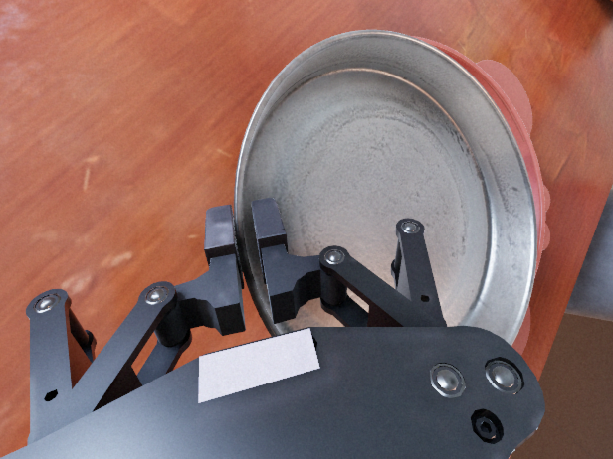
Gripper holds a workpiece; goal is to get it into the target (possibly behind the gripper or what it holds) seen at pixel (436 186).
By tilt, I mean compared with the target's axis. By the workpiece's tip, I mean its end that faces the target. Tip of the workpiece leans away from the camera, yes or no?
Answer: No

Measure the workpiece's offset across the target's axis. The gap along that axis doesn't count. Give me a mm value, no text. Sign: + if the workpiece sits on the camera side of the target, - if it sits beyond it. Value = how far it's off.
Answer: 34.4

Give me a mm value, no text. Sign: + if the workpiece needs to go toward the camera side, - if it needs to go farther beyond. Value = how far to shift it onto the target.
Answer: -34.4

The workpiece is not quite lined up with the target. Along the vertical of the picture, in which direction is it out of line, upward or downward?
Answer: Downward

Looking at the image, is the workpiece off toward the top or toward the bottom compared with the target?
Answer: It's off toward the bottom of the image.
